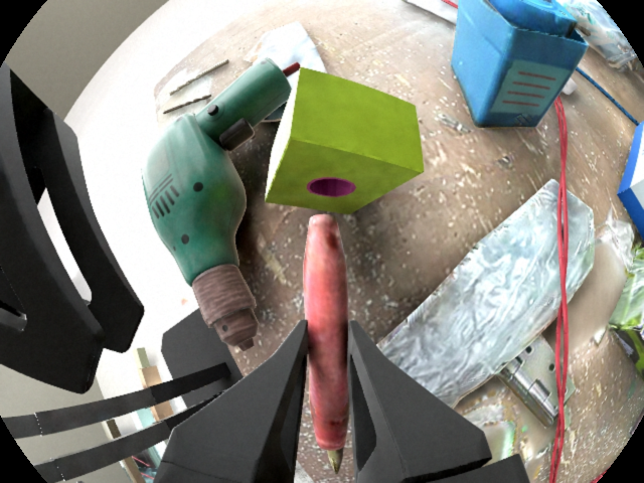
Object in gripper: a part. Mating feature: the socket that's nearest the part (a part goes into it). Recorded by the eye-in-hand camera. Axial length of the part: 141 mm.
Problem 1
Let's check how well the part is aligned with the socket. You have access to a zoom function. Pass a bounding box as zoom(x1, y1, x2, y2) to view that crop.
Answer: zoom(200, 130, 440, 370)
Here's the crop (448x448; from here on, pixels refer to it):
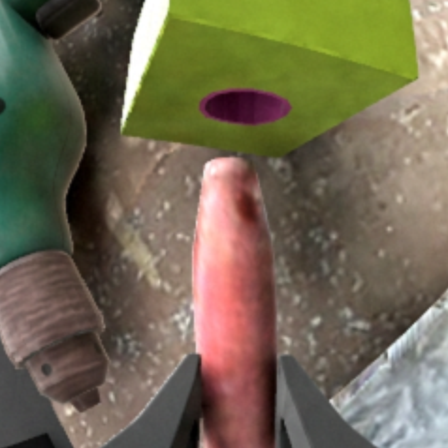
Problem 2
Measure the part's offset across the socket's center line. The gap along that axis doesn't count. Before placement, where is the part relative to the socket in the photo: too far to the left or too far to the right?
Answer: It's too far to the left.
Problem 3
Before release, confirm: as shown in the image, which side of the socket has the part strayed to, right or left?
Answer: Left
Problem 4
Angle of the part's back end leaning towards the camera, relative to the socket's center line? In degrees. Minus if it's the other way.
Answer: 1
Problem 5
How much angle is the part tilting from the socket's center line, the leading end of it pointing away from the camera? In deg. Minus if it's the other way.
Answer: 1
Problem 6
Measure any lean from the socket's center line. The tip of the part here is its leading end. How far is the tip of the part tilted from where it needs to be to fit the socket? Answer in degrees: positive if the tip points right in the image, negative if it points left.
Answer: -5°
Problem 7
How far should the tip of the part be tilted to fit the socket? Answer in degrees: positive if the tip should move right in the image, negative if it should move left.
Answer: +5°
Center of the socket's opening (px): [244, 108]
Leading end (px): [228, 164]
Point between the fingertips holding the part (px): [239, 373]
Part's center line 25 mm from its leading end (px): [231, 264]
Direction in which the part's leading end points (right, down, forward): [-0.03, -0.98, 0.18]
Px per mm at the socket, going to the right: 3.8
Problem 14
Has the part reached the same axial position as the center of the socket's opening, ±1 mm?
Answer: No
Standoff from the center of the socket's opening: 15.5 mm
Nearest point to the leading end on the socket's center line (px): [241, 165]
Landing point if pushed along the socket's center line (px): [232, 108]
